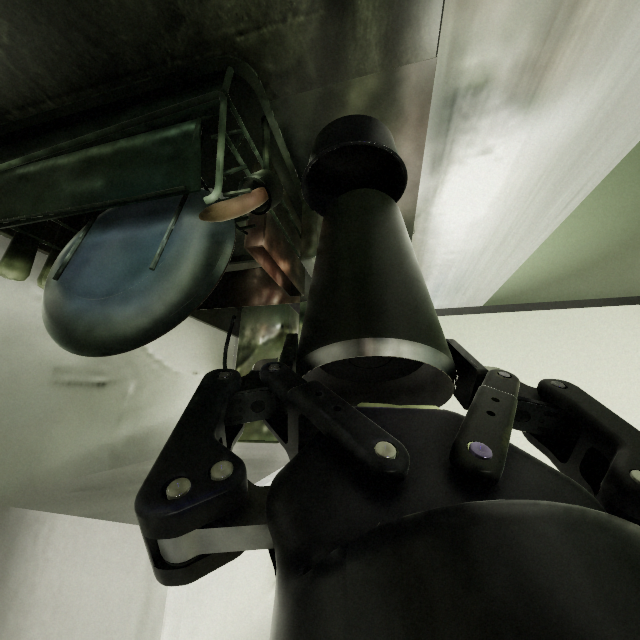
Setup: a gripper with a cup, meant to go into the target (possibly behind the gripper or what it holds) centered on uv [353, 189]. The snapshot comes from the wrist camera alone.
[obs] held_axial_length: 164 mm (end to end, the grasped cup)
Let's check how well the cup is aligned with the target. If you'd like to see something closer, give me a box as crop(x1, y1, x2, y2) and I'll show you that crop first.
crop(190, 110, 570, 490)
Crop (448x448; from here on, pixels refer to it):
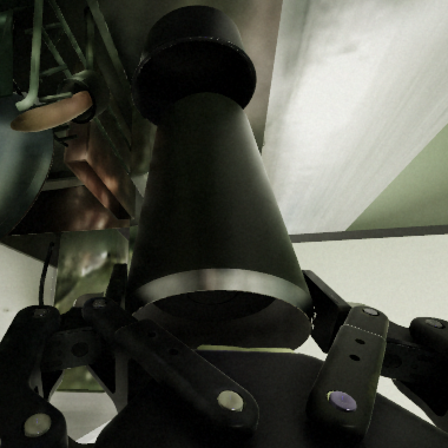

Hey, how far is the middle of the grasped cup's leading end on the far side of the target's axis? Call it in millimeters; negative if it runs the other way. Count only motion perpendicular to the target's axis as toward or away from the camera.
27.5

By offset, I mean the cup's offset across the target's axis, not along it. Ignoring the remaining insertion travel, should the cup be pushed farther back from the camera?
No.

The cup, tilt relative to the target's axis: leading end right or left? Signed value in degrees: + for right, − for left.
-0.9

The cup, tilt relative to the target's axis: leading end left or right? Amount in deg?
Left, 0.9 deg

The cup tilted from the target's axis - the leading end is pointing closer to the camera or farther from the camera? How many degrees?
Farther, 22.9 deg

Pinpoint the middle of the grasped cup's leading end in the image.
(201, 139)

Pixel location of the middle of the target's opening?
(192, 93)

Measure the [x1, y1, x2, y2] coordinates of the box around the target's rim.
[134, 40, 252, 131]

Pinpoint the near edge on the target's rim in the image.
(189, 40)

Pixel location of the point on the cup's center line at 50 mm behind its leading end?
(204, 180)

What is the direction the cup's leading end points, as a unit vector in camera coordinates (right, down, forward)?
[0.06, -0.77, 0.64]

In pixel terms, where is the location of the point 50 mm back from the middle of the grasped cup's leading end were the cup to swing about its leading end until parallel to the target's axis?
(204, 198)

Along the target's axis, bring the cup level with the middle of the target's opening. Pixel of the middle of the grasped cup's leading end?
(201, 119)
